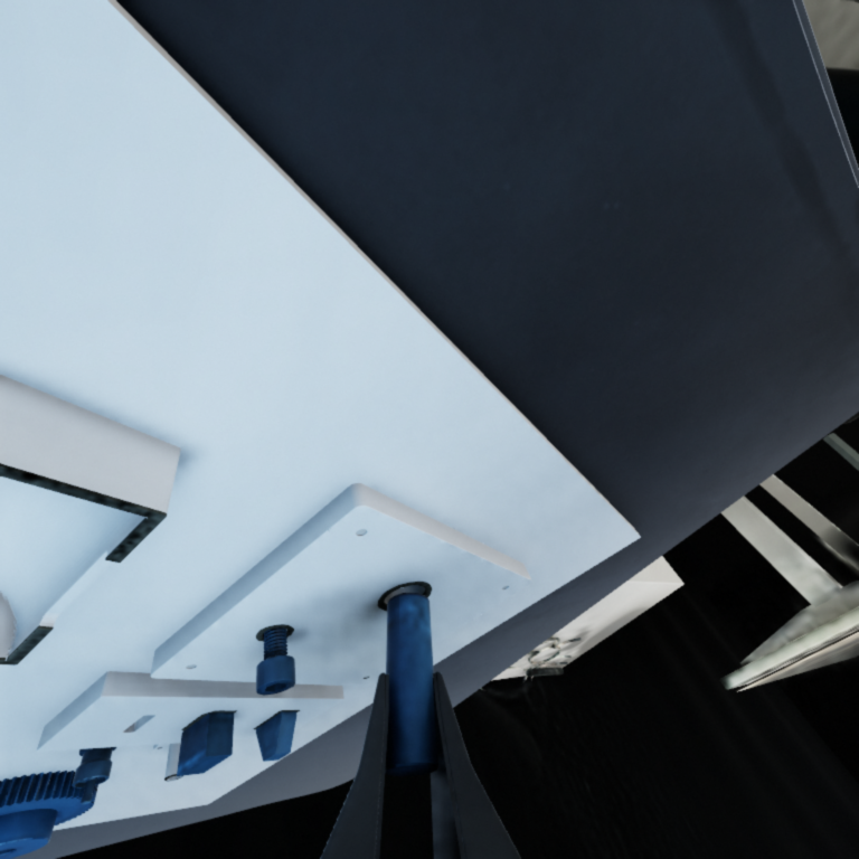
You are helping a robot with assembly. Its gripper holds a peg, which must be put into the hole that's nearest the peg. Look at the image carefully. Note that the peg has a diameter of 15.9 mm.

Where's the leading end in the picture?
(408, 602)
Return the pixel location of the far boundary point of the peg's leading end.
(410, 611)
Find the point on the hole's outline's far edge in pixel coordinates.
(407, 605)
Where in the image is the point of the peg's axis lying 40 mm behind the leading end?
(410, 730)
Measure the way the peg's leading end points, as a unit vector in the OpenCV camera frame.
[-0.05, -0.66, 0.75]
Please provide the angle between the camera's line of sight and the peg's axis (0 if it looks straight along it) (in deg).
64°
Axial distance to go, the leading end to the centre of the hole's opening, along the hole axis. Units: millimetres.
4.8 mm
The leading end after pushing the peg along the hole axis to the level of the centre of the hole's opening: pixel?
(405, 590)
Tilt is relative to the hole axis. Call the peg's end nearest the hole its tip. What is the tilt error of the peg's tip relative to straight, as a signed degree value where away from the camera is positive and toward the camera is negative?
+3°
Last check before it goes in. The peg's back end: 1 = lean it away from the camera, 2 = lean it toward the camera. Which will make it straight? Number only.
1
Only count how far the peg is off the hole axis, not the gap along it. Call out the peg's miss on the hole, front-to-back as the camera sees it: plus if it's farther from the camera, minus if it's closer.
-5.4 mm
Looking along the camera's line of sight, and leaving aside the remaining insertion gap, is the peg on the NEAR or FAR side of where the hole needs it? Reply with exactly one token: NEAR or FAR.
NEAR
